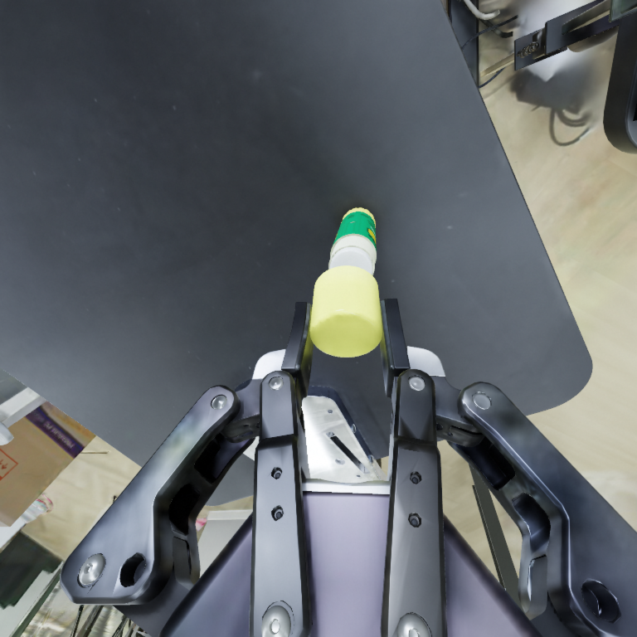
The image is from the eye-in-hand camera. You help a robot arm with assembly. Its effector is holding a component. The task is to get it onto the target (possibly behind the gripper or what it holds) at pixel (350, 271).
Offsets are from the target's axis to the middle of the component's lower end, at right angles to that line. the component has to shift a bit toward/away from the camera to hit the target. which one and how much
away, 1 mm
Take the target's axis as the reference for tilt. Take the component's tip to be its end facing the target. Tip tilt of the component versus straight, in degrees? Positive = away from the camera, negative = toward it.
-15°
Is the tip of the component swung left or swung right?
It's swung left.
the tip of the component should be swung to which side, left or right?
right
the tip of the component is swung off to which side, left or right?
left
